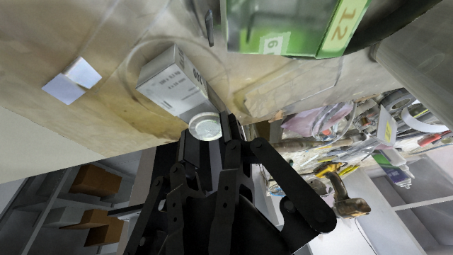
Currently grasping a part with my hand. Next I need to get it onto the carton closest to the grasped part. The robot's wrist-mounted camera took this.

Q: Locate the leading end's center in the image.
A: (208, 125)
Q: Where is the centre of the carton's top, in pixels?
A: (208, 122)
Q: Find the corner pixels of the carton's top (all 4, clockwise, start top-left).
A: (174, 115), (207, 96), (236, 129), (209, 141)
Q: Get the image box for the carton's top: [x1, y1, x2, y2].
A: [174, 96, 236, 141]
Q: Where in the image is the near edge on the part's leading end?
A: (206, 111)
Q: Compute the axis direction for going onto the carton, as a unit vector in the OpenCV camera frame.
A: [-0.15, -0.78, 0.61]
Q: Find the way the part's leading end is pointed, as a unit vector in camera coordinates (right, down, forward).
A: [-0.12, -0.73, 0.67]
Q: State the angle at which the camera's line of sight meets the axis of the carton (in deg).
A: 49.8°
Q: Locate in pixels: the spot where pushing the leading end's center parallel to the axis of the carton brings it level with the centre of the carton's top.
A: (207, 120)
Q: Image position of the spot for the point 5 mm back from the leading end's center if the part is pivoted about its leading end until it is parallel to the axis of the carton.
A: (208, 129)
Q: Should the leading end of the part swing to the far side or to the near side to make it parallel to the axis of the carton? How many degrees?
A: near side, 4.7°
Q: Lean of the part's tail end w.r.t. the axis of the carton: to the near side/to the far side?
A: near side
